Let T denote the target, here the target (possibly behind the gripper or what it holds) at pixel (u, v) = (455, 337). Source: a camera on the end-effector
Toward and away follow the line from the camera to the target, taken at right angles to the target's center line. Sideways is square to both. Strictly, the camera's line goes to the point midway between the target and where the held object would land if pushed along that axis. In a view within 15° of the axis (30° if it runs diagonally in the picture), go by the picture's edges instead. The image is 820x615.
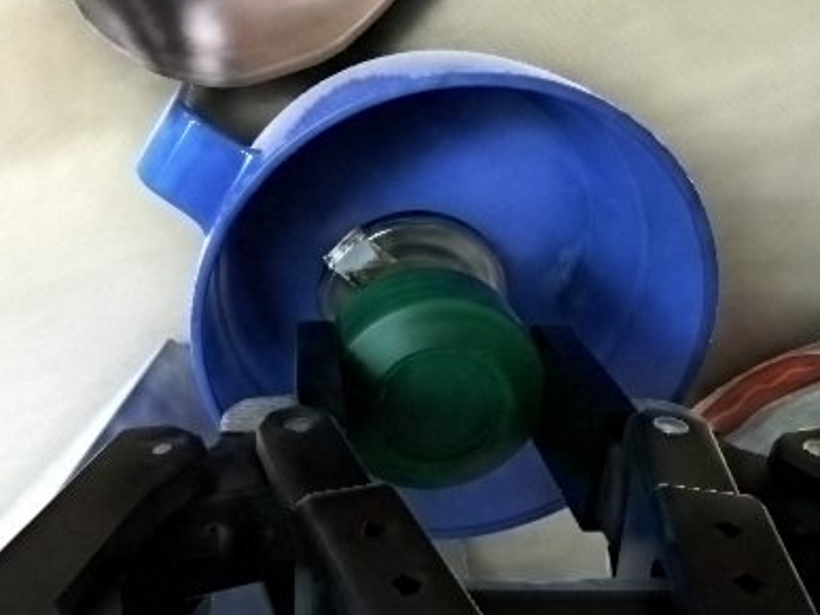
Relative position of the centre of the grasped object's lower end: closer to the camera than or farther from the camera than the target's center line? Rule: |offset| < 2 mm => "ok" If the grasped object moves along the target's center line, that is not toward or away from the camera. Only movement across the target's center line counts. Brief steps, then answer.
Leading end at (422, 358), target at (455, 337)
Gap along the axis ≈ 2.8 mm
Pushed straight in, it lands at (420, 350)
Its miss has a component of 0.7 px farther from the camera
Scale that way ≈ 4.19 px/mm
Offset = 0.7 / 4.19 = 0.2 mm
Answer: ok
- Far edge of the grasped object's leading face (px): (452, 435)
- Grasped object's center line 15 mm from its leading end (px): (436, 397)
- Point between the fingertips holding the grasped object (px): (426, 365)
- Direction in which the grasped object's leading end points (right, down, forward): [-0.03, -0.38, 0.92]
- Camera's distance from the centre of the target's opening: 17.8 cm
